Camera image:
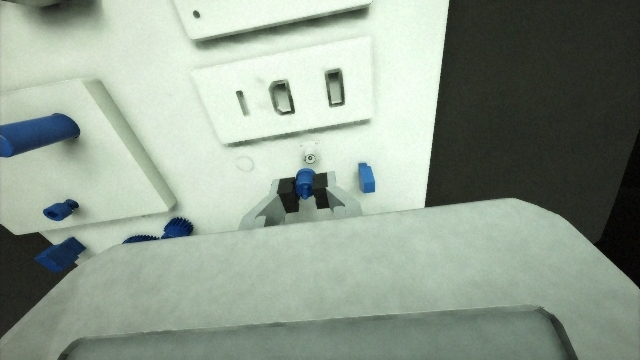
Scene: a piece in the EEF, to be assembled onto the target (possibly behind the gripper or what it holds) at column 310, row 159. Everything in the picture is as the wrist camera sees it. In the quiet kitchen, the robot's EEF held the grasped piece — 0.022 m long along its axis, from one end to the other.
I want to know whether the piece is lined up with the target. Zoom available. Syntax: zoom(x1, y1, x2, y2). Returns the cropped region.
zoom(250, 130, 350, 230)
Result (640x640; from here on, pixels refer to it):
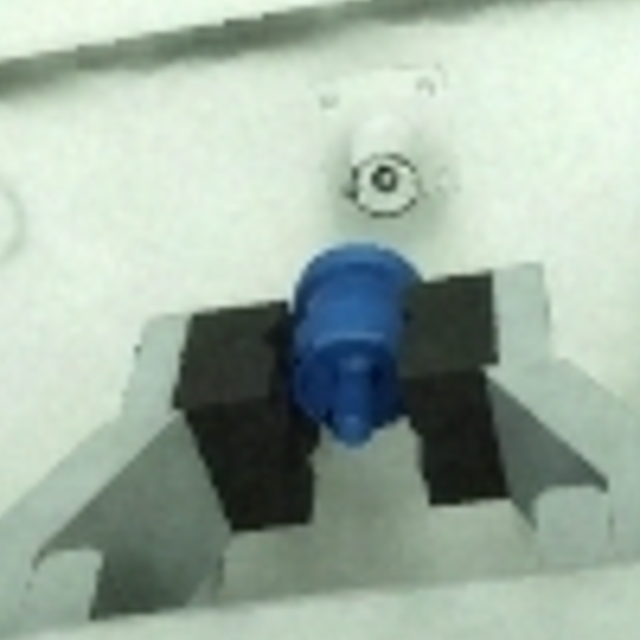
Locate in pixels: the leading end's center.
x=361, y=295
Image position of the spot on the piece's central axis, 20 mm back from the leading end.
x=353, y=418
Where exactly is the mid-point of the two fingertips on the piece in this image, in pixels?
x=360, y=329
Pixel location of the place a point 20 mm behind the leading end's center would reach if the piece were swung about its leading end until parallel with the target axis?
x=356, y=394
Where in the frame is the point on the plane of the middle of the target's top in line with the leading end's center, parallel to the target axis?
x=364, y=232
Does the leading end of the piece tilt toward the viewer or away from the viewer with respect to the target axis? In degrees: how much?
toward, 8 degrees
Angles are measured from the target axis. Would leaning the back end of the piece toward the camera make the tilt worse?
No
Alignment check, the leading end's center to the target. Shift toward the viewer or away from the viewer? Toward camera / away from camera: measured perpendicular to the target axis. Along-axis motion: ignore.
toward
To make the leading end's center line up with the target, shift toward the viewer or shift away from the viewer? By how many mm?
toward, 6.1 mm
